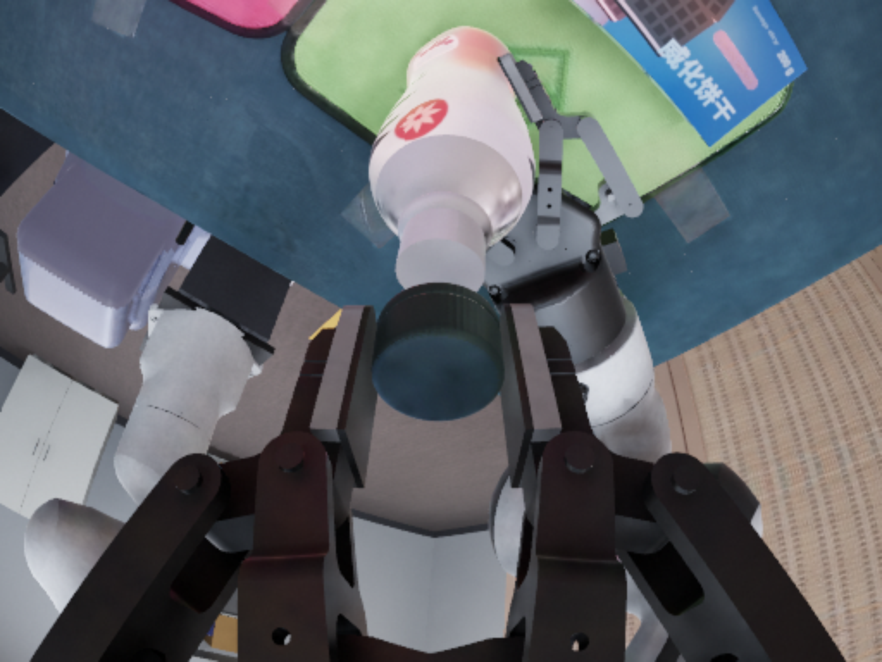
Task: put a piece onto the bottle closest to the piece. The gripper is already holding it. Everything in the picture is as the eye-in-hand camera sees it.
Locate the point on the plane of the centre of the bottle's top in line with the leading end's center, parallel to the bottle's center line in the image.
[445, 265]
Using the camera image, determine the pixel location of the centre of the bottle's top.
[439, 273]
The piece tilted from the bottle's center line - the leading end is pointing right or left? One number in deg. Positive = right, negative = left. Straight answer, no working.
-3
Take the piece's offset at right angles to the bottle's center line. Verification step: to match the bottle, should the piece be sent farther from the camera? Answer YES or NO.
YES
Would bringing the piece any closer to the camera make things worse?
Yes
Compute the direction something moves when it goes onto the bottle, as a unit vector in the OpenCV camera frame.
[0.08, -0.79, 0.61]
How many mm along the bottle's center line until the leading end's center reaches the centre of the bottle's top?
25.0 mm
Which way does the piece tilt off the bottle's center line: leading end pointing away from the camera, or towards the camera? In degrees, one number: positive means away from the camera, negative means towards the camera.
13
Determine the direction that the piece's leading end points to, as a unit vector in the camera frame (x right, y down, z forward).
[0.01, -0.64, 0.77]
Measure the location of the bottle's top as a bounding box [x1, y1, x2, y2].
[395, 239, 484, 303]
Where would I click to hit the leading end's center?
[438, 332]
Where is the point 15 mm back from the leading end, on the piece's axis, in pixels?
[437, 374]
